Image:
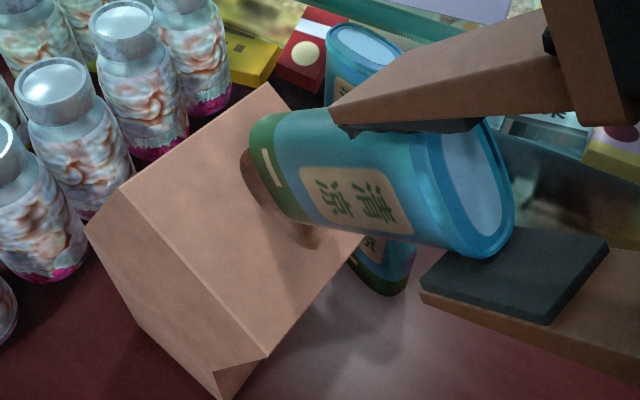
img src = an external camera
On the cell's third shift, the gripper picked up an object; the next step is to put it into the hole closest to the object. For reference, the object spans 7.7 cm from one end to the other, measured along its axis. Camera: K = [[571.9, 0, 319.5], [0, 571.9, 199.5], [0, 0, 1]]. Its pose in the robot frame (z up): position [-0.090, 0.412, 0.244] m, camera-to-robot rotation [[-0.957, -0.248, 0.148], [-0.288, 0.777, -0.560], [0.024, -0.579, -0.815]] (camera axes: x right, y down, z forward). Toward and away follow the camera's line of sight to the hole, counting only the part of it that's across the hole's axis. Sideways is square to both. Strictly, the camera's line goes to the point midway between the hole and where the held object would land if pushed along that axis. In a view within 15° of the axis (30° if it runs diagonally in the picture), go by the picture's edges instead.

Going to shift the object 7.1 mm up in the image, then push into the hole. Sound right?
No. That move goes the wrong way. Swing the object's rear end 19 degrees up in the image and 13 degrees farther from the camera, pivoting on its leading end. Shift the object 7.1 mm down in the image. Then guide it straight in.
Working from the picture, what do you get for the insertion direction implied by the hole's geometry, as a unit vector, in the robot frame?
[0.57, 0.00, -0.82]
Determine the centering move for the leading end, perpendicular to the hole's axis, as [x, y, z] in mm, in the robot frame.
[-5.2, 3.2, -3.6]
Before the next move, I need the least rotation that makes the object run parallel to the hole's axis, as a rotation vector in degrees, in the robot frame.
[17, 12, 11]
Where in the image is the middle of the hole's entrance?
(289, 195)
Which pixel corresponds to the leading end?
(289, 169)
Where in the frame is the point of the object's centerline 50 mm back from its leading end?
(391, 174)
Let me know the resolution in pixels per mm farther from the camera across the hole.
2.3
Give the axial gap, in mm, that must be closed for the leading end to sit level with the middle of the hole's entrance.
7.5 mm
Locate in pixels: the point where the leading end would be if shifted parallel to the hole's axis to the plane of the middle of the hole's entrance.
(277, 177)
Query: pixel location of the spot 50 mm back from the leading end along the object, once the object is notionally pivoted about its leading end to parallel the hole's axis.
(387, 98)
